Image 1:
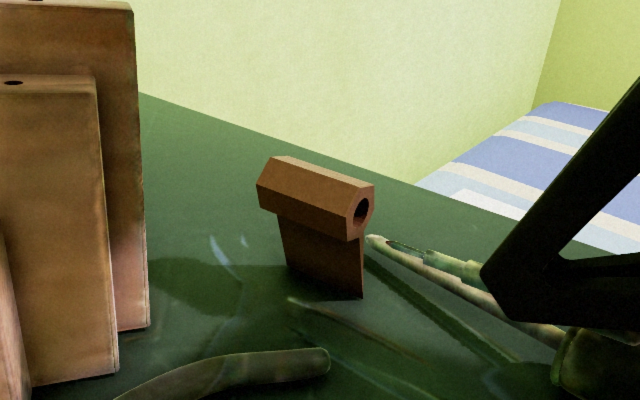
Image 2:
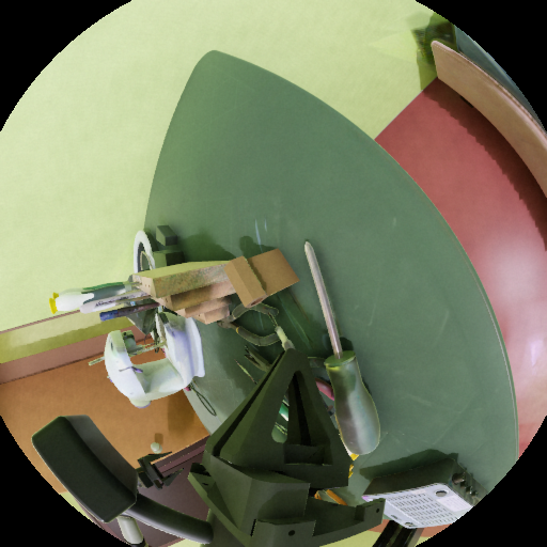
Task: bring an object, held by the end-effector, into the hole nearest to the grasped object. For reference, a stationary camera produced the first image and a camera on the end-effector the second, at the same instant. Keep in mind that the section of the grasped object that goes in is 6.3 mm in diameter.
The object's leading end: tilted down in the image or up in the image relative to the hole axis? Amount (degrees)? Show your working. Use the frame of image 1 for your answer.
Leading end at [386, 241]
50 mm back along its center line: [577, 312]
If it were straight, that would be at [576, 315]
The difference has a component of 3.2 px up in the image
At about 4.29 px/mm, that's 3.2 / 4.29 = 0.7 mm
Its tail end leans asin(0.7 / 50) = 1° that way, so its leading end points down in the image
Answer: Down, 1°

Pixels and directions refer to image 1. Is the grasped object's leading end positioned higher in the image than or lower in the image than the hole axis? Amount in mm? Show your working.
Leading end at [386, 241], hole at [361, 213]
Gap along the axis ≈ 9.5 mm
Pushed straight in, it lands at [356, 230]
Its miss has a component of 17.8 px down in the image
Scale that way ≈ 3.51 px/mm
Offset = 17.8 / 3.51 = 5.1 mm
Answer: Lower, 5.1 mm

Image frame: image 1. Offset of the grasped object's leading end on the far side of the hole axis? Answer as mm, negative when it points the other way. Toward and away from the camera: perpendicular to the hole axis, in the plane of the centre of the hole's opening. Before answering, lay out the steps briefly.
Image 1: leading end at [386, 241], hole at [361, 213]
Image 2: leading end at [268, 312], hole at [257, 301]
Let g be the gap along the axis, d the offset away from image 1's camera, and s the offset downward in image 1
s ≈ 5.1 mm
In image 1 it looks 9.2 mm out along the axis: 0.92 g + 0.38 d - 0.01 s = 9.2
In image 2 it looks 3.0 mm across the axis (right is positive): 0.93 d + 0.37 s = 3.0
Solving: g = 9.6 mm, d = 1.2 mm
Answer: 1.2

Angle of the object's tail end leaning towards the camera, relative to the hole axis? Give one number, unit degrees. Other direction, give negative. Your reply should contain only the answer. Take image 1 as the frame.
1
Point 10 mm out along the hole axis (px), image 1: [392, 224]
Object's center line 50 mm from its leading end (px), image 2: [306, 376]
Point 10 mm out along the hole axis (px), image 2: [264, 314]
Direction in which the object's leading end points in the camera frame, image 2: [-0.49, -0.82, 0.29]
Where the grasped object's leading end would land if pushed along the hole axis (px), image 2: [261, 300]
